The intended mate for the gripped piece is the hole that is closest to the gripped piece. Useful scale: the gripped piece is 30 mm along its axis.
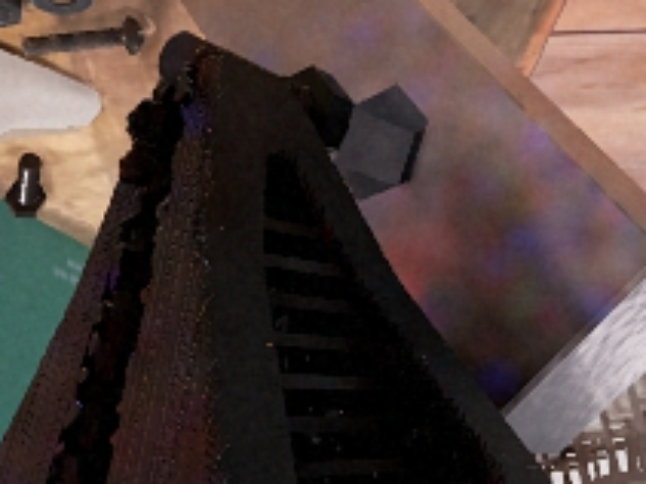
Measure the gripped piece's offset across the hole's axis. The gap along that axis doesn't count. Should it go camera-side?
No.

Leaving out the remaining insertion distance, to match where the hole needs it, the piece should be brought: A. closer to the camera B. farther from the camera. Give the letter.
B

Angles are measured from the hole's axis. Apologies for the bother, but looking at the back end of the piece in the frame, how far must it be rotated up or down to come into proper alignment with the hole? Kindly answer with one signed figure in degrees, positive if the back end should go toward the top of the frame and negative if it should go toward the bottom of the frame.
-2°

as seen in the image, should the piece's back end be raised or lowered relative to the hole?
it should be lowered.
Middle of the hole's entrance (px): [378, 142]
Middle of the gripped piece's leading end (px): [320, 122]
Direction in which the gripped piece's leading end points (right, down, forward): [0.71, 0.31, 0.63]
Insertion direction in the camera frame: [0.73, 0.28, 0.63]
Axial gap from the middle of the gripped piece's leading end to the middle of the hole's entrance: 16.1 mm
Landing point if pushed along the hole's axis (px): [386, 148]
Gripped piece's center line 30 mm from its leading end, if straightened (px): [170, 63]
